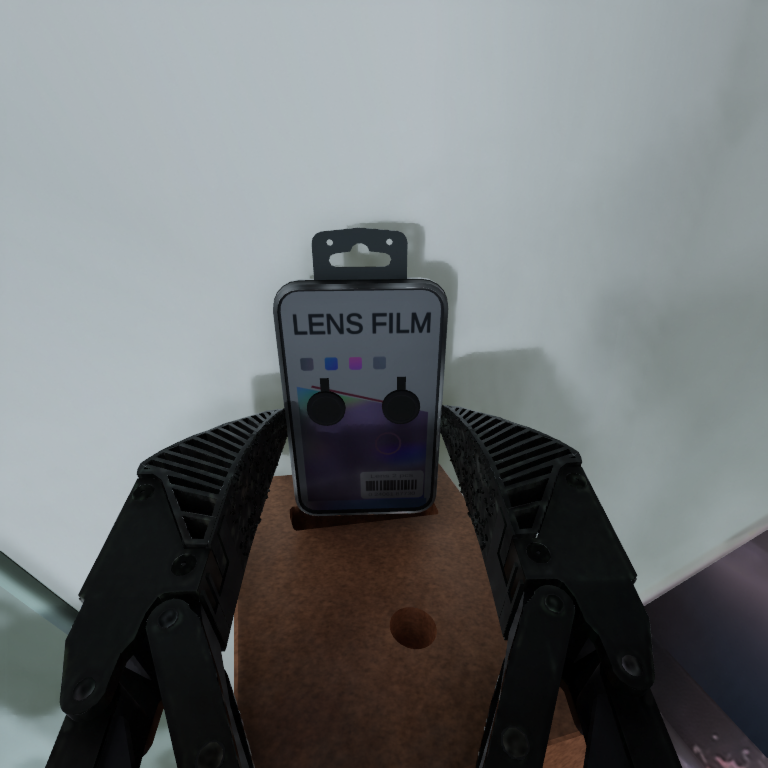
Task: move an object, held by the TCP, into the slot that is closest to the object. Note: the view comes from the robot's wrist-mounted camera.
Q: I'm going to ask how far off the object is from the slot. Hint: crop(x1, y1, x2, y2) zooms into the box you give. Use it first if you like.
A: crop(190, 140, 620, 570)
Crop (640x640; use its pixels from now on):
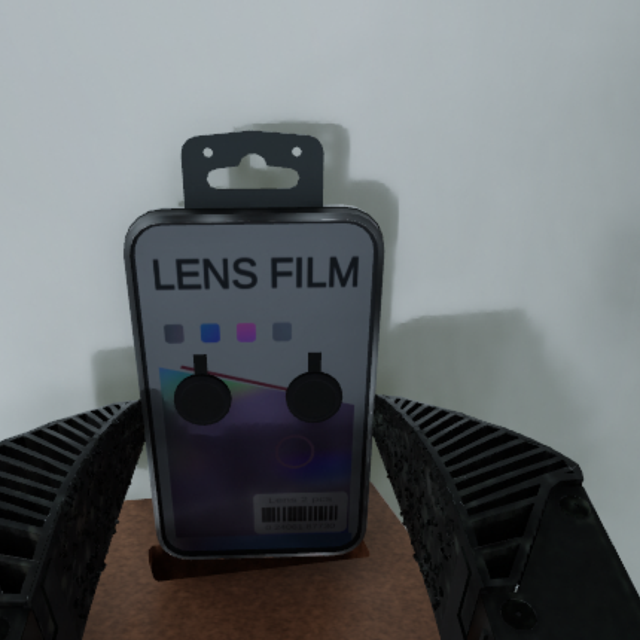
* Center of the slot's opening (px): [261, 551]
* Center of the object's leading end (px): [262, 549]
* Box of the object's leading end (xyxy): [175, 536, 348, 562]
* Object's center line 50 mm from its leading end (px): [258, 387]
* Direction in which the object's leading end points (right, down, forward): [0.00, 0.89, 0.45]
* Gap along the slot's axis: 2.7 mm
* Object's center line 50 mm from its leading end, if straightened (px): [281, 381]
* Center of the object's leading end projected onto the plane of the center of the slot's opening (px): [261, 557]

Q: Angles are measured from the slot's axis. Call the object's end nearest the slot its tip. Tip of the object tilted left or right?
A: Right

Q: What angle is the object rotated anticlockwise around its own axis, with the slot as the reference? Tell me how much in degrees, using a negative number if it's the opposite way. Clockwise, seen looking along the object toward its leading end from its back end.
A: -15

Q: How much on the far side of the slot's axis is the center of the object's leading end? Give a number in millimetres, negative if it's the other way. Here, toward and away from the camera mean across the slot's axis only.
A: -2.5

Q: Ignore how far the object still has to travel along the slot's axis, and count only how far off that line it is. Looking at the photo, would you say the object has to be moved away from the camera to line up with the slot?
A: Yes

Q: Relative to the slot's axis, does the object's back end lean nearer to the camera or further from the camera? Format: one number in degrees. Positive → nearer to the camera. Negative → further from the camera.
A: +5

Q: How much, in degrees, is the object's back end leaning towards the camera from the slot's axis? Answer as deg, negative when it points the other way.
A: +5
